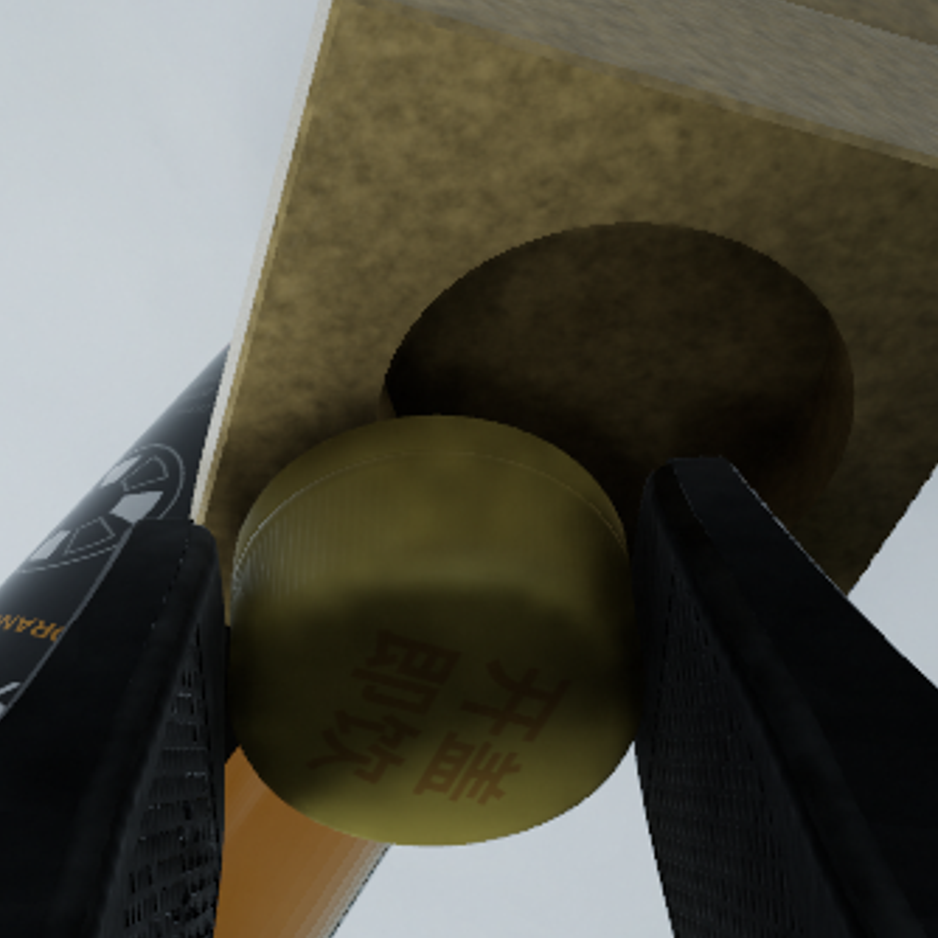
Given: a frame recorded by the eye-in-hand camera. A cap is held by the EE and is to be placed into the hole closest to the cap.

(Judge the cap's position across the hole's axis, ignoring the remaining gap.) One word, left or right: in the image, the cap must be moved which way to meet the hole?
right
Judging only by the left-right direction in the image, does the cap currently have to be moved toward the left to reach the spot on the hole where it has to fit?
No
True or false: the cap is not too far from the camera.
False
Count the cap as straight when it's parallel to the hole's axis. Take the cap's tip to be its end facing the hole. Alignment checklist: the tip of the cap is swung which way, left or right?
left
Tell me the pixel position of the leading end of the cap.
(430, 572)
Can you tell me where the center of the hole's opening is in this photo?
(612, 430)
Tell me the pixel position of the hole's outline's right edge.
(853, 416)
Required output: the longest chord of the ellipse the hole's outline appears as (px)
478 px
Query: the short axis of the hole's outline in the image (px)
372 px
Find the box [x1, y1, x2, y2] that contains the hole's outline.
[377, 222, 854, 599]
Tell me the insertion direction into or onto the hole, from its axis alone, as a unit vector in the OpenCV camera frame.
[0.04, -0.68, 0.73]
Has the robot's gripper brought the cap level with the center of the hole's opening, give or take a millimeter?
yes
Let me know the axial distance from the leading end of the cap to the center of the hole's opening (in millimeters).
1.0 mm
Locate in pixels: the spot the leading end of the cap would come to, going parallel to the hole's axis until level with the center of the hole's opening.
(430, 564)
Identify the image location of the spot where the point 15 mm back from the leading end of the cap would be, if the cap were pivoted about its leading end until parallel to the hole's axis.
(428, 713)
